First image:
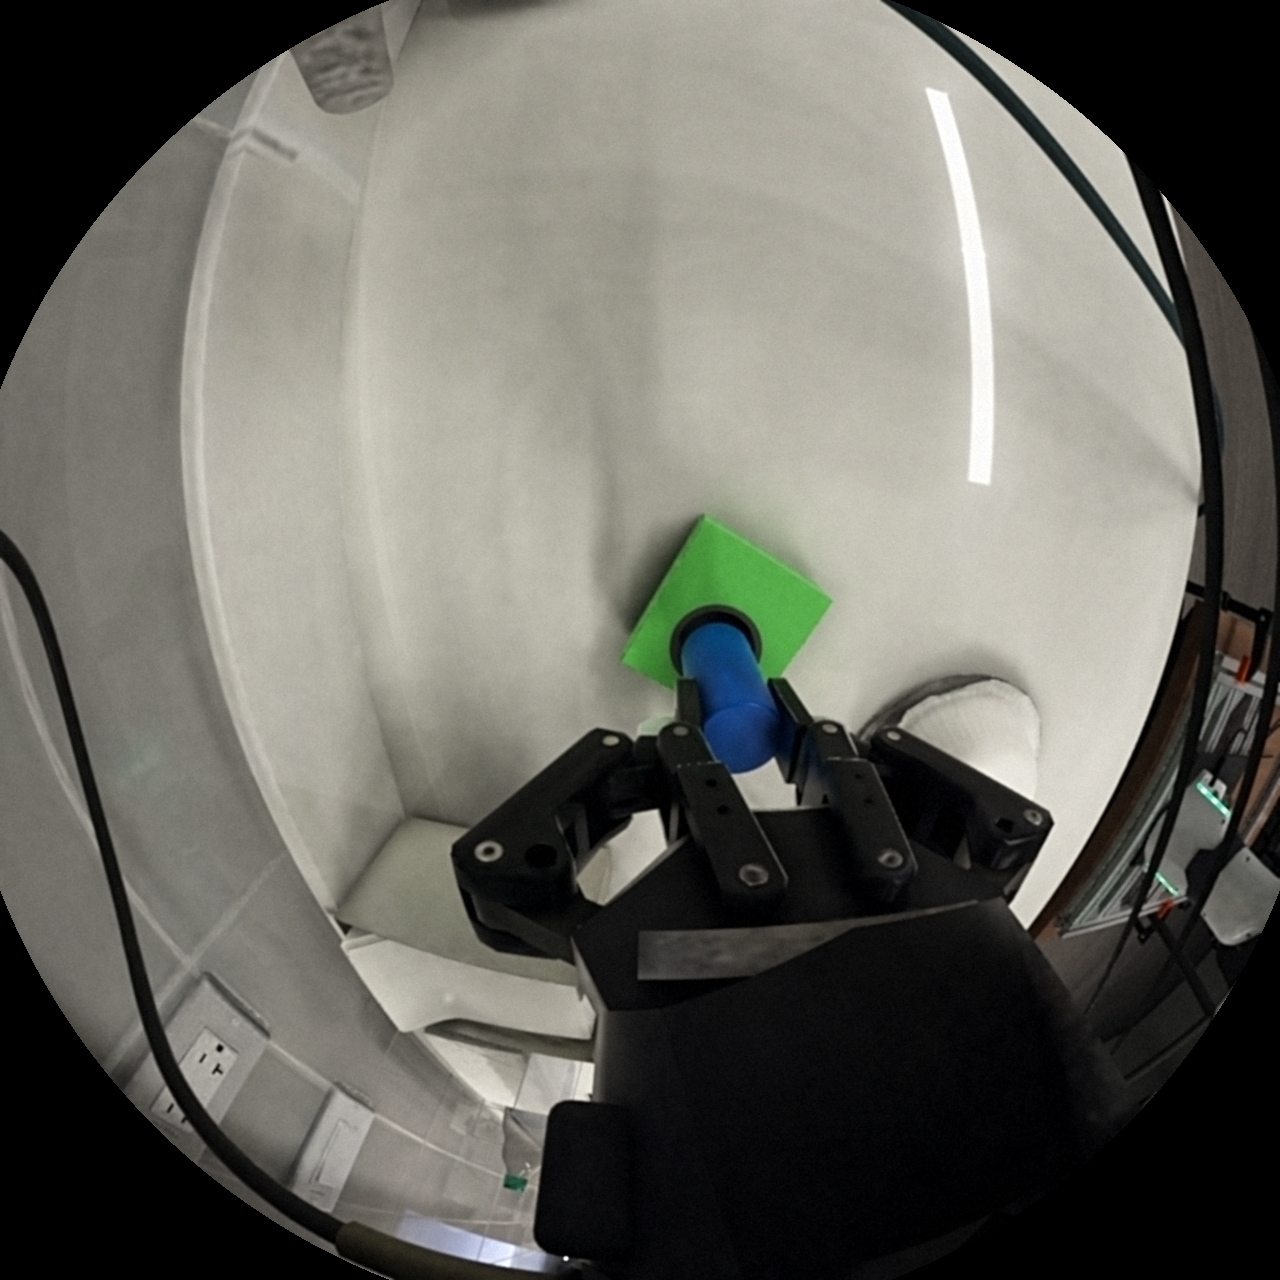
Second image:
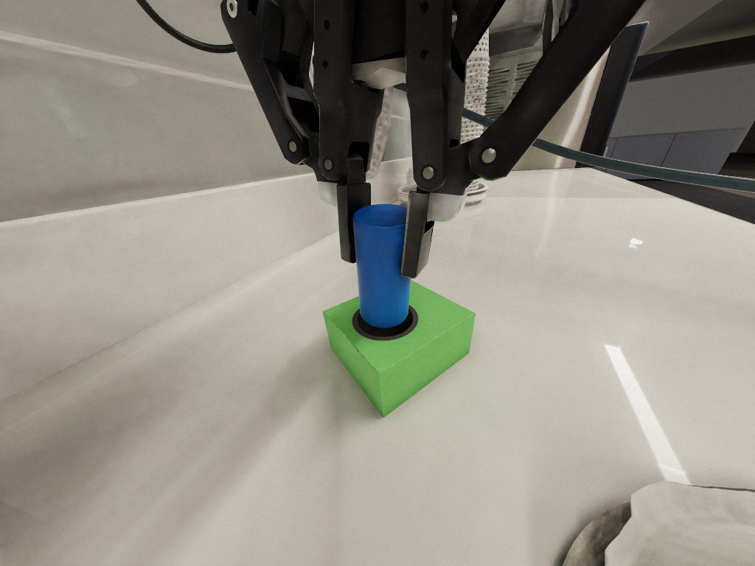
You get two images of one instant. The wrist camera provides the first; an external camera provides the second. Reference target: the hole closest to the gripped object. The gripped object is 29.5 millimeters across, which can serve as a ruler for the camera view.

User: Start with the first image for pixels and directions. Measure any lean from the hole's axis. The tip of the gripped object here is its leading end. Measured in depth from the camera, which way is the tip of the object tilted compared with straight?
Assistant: Toward the camera
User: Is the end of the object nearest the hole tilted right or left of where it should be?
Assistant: left
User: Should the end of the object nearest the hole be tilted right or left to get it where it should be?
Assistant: right
